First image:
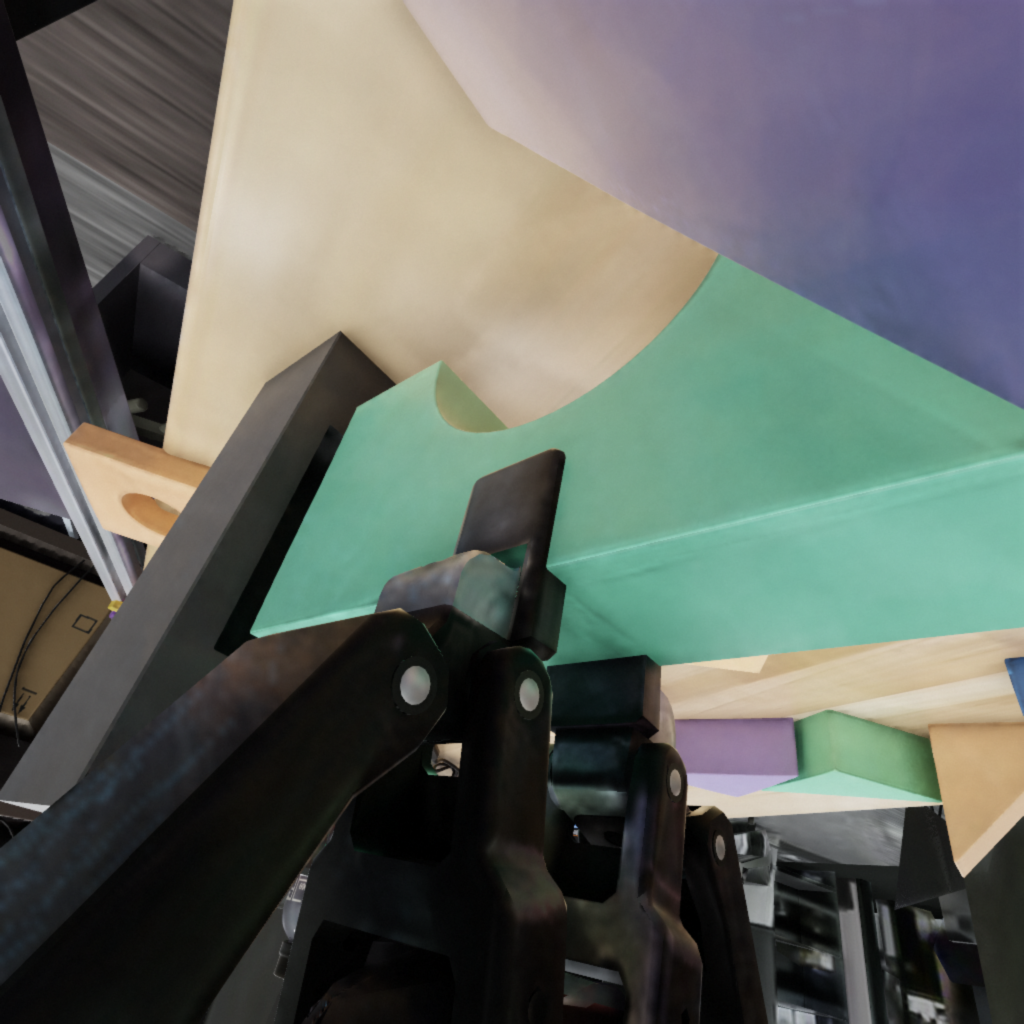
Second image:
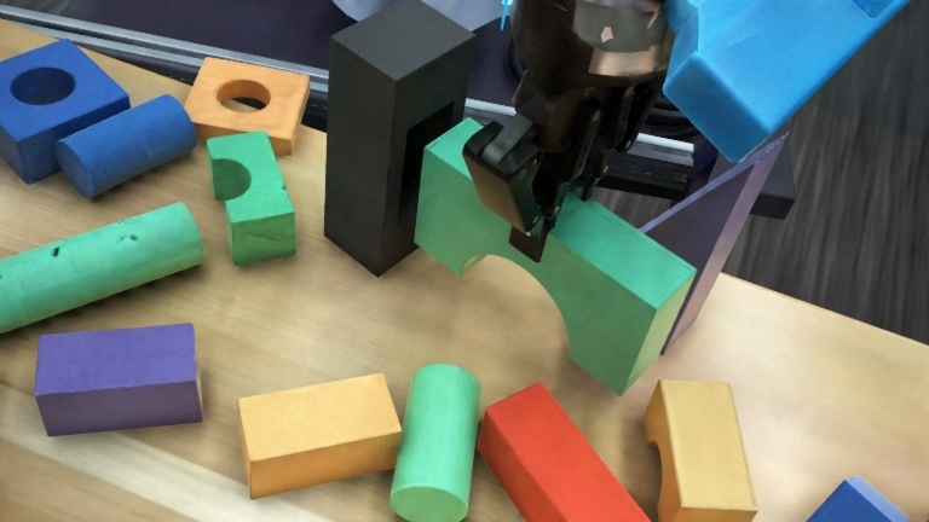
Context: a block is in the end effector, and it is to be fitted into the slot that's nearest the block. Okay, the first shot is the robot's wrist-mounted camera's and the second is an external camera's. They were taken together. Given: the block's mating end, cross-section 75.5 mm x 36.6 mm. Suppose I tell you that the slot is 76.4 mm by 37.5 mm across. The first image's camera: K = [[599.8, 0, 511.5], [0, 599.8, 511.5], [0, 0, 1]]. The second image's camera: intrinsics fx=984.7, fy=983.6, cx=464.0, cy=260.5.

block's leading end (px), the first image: [360, 540]
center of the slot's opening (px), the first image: [331, 556]
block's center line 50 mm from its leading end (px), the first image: [493, 495]
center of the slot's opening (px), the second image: [424, 166]
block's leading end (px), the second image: [439, 181]
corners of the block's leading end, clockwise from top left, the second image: [423, 146], [468, 116], [454, 211], [412, 242]
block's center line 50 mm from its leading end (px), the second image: [507, 228]
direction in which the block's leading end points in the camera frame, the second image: [-0.74, -0.55, 0.38]
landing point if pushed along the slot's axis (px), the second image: [424, 170]
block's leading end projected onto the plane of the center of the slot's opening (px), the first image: [334, 549]

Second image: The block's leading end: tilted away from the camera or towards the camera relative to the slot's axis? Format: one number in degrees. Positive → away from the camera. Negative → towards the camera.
0

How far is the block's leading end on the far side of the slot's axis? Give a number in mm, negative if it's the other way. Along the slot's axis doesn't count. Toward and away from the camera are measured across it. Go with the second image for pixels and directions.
2.0

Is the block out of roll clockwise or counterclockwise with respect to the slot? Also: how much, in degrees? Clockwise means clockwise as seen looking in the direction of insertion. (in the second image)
counterclockwise, 1°

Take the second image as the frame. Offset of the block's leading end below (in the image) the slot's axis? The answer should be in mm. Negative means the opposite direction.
1.6
